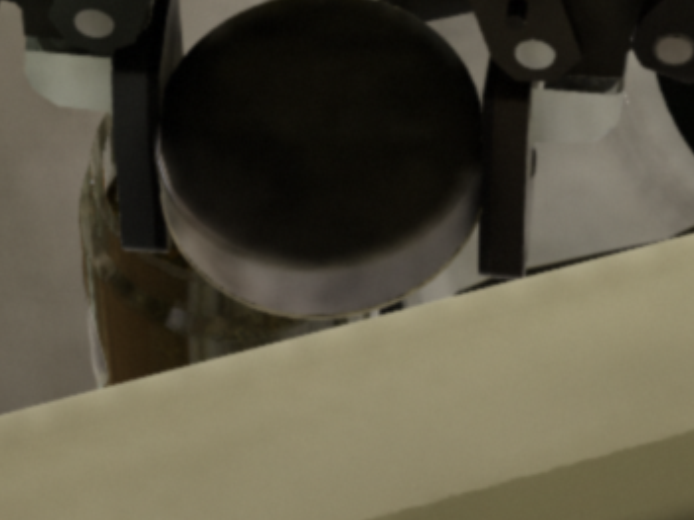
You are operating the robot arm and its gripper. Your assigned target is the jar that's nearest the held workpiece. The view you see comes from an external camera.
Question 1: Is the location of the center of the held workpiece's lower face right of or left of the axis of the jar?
Right
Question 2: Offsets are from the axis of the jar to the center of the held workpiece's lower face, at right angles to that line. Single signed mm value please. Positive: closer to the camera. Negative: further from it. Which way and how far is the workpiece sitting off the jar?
15
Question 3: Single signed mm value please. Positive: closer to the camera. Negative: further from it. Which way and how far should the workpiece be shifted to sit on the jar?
-15
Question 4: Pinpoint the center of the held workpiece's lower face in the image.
(324, 177)
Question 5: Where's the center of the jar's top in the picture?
(228, 163)
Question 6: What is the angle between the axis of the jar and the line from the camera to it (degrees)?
31 deg
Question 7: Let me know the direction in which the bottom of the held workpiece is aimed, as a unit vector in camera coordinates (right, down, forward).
[0.01, 0.56, 0.83]
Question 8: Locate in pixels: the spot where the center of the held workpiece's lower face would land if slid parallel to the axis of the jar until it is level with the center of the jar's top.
(325, 252)
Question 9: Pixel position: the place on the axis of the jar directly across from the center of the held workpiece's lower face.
(224, 86)
